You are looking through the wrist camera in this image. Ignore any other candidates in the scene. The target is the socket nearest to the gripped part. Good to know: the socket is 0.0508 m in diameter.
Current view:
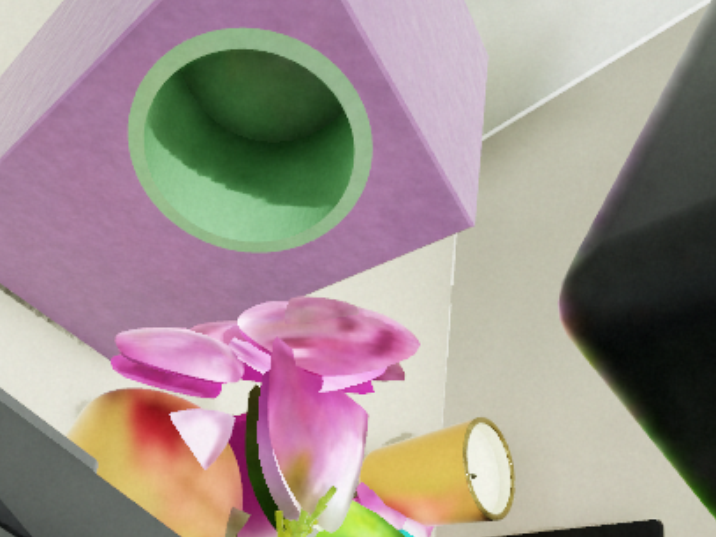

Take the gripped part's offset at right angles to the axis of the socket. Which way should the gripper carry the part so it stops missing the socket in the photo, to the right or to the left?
It should carry it to the right.
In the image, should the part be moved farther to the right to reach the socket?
Yes
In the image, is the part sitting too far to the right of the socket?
No
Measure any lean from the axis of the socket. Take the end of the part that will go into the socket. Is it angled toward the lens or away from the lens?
Away from the lens
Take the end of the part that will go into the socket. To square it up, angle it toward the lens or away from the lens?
Toward the lens
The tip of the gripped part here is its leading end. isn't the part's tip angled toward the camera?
no
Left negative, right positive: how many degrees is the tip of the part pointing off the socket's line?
9°
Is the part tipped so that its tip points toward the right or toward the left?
Its tip points toward the right.
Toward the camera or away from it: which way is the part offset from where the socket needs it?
Away
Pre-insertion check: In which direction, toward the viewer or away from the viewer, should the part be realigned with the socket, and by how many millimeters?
Toward the viewer, 30.7 mm
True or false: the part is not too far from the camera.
False
